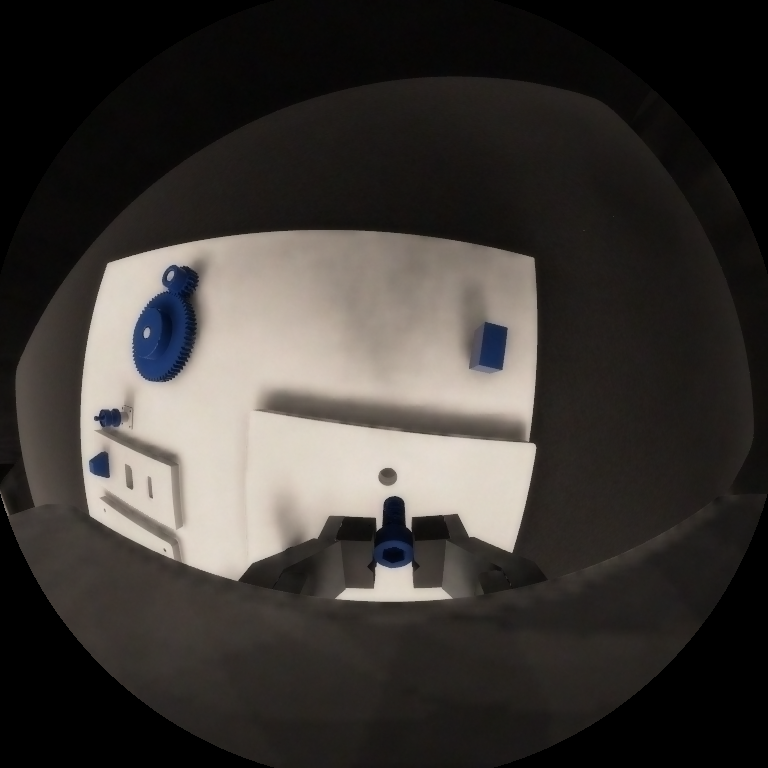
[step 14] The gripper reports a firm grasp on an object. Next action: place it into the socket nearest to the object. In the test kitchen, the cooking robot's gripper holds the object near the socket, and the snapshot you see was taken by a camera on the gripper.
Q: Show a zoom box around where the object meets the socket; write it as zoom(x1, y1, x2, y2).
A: zoom(340, 460, 460, 580)
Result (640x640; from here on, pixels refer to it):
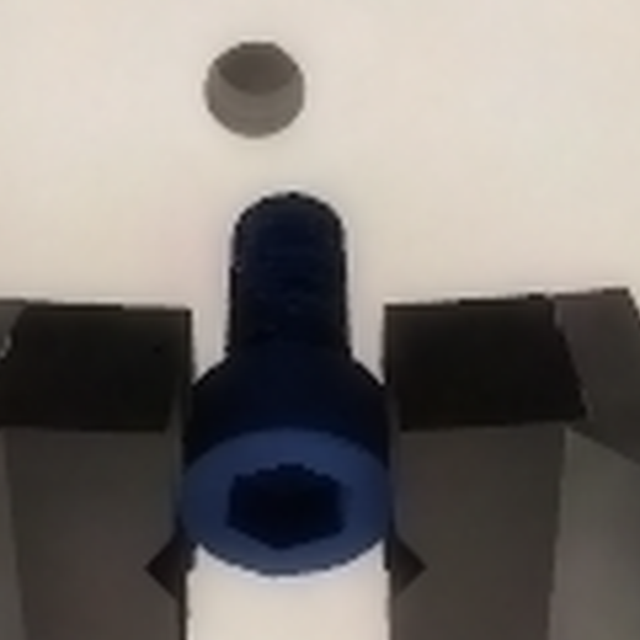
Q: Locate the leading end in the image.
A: (288, 233)
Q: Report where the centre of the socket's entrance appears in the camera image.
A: (255, 90)
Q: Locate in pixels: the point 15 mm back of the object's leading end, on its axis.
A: (288, 363)
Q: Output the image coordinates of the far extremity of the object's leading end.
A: (285, 278)
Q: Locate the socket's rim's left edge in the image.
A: (204, 87)
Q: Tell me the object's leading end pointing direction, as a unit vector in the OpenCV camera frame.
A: [0.03, -0.17, 0.99]
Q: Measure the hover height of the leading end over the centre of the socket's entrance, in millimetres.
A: 28.8
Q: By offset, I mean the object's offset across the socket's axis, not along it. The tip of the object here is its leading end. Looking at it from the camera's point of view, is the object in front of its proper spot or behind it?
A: behind
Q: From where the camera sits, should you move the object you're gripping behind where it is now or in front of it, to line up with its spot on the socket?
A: In front
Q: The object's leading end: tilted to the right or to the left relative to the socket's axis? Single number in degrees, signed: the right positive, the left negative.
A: -1
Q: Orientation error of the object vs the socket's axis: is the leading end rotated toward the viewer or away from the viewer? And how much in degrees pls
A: 13° toward
